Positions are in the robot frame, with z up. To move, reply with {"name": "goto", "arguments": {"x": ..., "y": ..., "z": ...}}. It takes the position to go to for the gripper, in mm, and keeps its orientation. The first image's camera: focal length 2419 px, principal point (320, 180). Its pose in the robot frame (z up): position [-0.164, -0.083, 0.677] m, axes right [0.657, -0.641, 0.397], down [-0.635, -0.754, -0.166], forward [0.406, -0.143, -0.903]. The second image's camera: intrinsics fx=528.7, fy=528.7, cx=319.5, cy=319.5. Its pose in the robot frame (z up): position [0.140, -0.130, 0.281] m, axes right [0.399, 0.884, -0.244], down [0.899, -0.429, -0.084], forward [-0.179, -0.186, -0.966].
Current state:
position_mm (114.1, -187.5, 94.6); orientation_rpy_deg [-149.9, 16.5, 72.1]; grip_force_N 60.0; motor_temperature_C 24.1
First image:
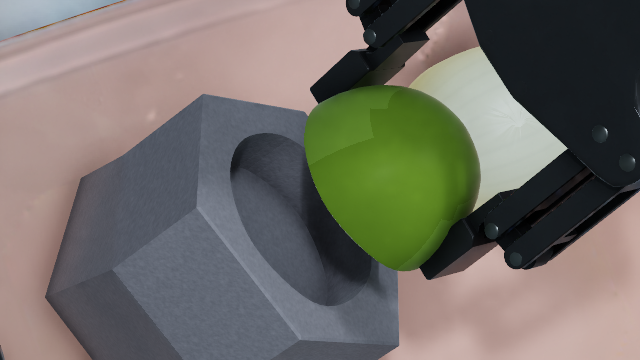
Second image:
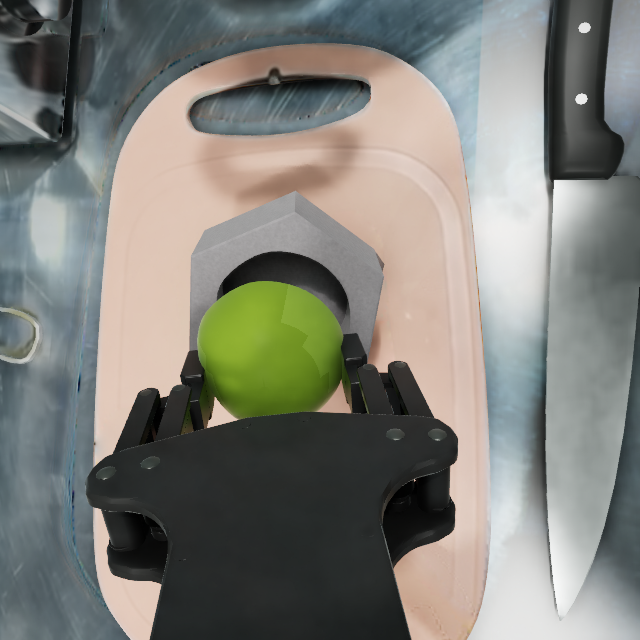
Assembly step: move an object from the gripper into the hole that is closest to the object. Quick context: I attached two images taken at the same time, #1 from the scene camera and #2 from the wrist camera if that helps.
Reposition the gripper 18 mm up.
{"name": "goto", "arguments": {"x": 114.1, "y": -187.5, "z": 112.6}}
